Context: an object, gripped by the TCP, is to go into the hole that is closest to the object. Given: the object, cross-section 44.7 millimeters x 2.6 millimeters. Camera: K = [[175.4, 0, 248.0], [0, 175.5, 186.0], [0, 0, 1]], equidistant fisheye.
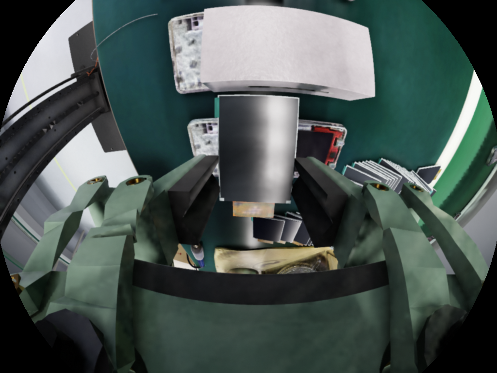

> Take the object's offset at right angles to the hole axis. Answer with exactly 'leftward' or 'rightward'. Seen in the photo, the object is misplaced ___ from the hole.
leftward
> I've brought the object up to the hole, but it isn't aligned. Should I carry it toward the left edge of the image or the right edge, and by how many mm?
The right edge, 17.5 mm
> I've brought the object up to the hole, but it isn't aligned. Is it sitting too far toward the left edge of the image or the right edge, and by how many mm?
The left edge, 17.5 mm
